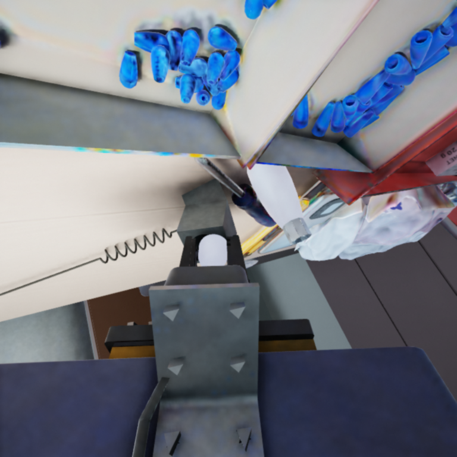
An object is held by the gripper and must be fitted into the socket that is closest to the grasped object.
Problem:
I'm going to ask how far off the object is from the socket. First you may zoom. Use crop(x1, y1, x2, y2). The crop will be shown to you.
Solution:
crop(150, 190, 250, 290)
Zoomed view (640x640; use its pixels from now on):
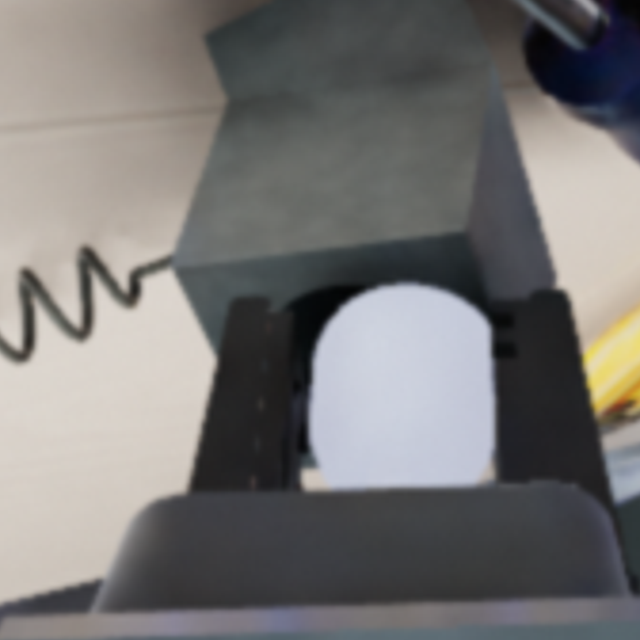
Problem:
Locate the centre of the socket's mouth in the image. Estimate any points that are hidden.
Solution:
(362, 355)
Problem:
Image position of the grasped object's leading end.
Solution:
(410, 359)
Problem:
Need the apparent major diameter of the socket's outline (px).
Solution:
191 px
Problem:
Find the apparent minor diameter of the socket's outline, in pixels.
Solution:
132 px
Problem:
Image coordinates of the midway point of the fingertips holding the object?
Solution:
(402, 360)
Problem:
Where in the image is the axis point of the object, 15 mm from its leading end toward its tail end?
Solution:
(399, 460)
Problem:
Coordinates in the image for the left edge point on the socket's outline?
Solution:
(267, 336)
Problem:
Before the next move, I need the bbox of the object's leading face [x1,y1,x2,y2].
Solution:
[316, 281, 504, 432]
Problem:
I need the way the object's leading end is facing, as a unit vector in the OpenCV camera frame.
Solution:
[0.01, -0.55, 0.84]
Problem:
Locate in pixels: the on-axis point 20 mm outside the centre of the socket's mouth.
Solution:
(329, 512)
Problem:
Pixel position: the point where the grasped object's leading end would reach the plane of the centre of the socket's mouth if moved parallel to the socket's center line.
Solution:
(413, 341)
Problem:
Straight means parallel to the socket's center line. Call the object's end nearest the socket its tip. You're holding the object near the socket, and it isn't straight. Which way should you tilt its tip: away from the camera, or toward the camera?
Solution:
toward
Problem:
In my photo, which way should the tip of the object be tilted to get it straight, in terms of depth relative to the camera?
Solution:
Toward the camera
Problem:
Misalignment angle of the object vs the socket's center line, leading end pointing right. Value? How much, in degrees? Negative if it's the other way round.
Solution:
-3
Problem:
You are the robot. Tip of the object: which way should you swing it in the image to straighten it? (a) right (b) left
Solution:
a
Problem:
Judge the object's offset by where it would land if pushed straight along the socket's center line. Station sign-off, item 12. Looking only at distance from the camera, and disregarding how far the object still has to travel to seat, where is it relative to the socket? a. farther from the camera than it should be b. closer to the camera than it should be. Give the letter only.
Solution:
b
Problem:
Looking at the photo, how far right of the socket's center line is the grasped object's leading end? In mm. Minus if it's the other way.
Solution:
5
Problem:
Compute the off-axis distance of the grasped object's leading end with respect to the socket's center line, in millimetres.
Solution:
6 mm
